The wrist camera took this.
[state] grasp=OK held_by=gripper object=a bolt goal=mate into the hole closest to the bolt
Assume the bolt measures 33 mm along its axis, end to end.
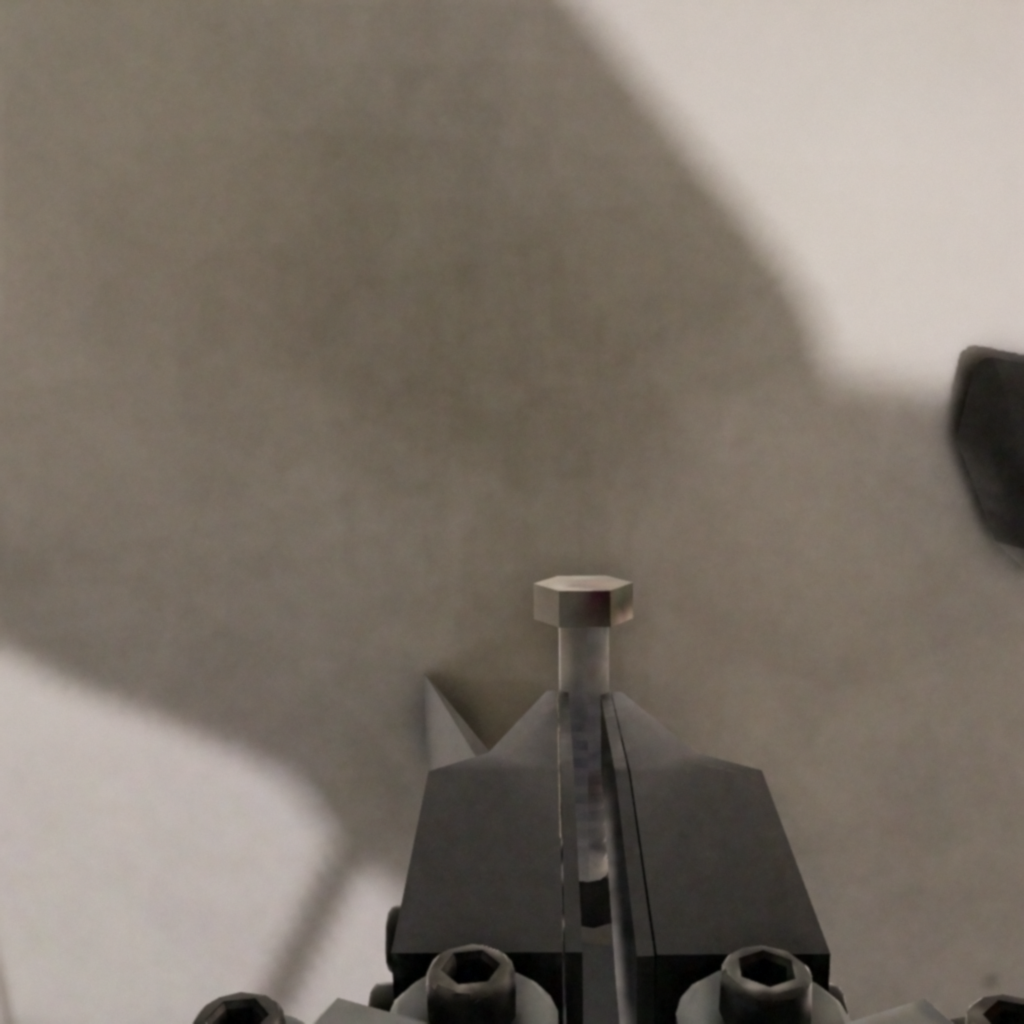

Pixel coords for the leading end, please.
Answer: (585, 873)

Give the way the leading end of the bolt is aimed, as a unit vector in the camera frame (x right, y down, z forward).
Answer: [0.01, 0.99, 0.11]

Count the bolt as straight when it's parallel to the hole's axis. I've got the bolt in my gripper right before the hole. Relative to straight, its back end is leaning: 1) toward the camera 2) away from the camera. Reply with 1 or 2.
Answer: 2

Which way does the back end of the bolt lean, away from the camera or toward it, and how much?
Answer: Away from the camera, 15 degrees.

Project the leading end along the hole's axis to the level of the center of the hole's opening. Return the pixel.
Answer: (585, 901)

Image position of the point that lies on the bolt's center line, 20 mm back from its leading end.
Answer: (584, 701)

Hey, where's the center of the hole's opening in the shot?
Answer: (587, 900)

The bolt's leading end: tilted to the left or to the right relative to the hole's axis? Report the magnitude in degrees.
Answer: 1 degree right

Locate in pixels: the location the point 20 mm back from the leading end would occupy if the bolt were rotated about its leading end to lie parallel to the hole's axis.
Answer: (587, 721)

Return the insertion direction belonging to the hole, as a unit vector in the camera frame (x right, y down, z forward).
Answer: [0.01, 0.93, 0.37]

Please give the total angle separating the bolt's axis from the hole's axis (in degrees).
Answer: 15
